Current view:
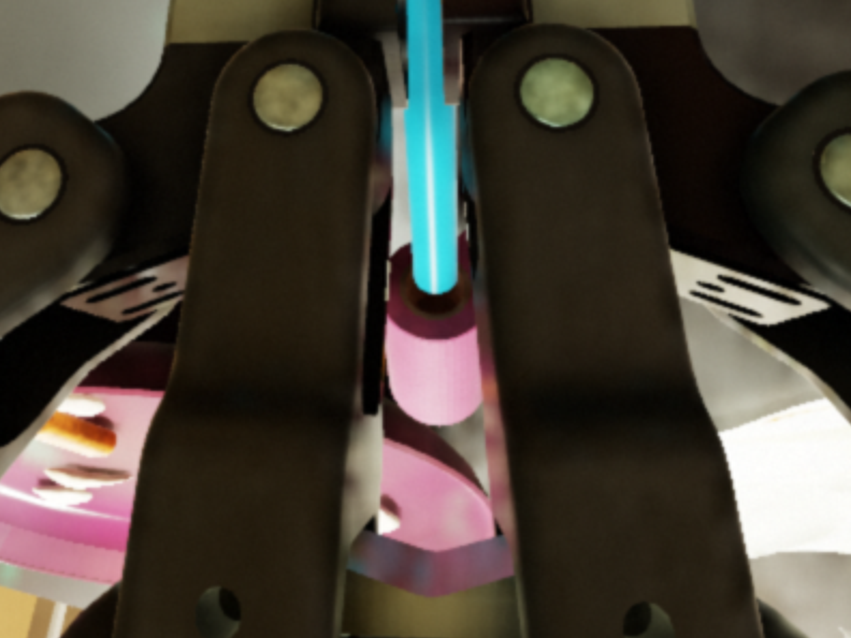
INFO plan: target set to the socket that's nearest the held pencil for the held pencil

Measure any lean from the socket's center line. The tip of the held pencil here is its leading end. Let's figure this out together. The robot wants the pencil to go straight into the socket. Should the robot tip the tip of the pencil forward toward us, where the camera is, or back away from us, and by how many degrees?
Back away from us, 7 degrees.
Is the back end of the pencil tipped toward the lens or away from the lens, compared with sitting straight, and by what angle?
Away from the lens, 7°
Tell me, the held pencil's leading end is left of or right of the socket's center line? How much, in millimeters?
0.2 mm right
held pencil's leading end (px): (435, 276)
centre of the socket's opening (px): (434, 286)
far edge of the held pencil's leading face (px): (435, 257)
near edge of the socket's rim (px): (435, 314)
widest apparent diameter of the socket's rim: 60 px
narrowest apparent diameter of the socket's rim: 55 px
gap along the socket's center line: 3.7 mm
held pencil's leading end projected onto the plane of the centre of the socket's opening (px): (435, 287)
